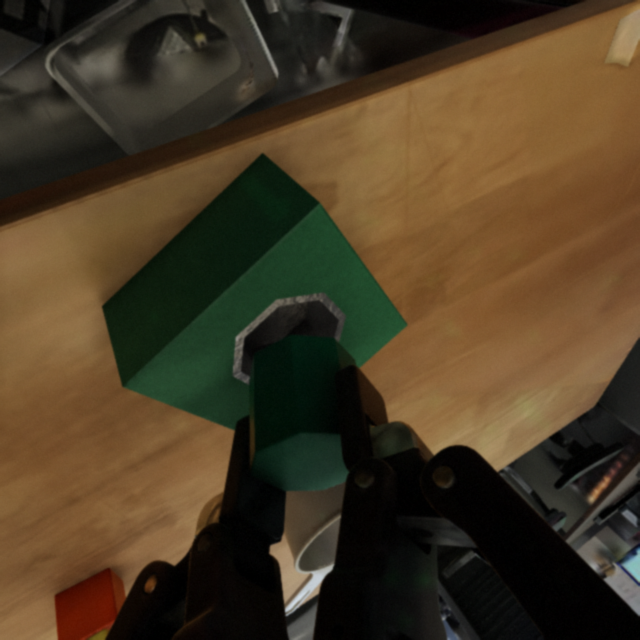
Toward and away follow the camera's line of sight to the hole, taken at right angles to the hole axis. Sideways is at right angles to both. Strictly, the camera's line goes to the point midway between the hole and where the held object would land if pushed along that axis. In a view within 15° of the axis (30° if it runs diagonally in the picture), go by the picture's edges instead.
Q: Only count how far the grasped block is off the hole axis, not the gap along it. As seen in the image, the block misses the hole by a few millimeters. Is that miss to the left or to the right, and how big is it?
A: To the left, 2 mm
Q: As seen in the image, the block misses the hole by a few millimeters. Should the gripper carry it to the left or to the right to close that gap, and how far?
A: To the right, 2 mm
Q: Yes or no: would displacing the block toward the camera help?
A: Yes
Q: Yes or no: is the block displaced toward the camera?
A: No
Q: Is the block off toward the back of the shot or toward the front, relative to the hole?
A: Toward the back
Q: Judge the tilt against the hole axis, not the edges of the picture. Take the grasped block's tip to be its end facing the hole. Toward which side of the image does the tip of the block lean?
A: Right
